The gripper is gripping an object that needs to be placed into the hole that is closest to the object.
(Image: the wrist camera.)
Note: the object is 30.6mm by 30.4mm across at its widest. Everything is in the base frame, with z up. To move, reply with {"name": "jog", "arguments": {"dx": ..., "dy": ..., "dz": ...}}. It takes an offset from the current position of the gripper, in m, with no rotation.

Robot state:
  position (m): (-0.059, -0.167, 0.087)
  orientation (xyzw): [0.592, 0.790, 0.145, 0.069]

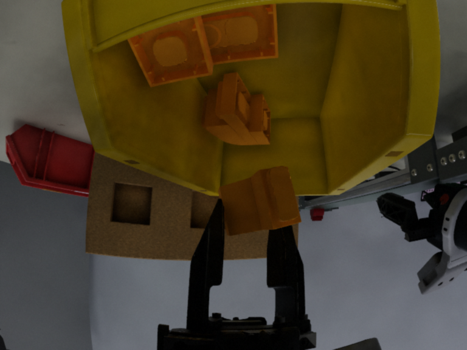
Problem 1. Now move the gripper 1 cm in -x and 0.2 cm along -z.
{"name": "jog", "arguments": {"dx": -0.010, "dy": 0.000, "dz": -0.002}}
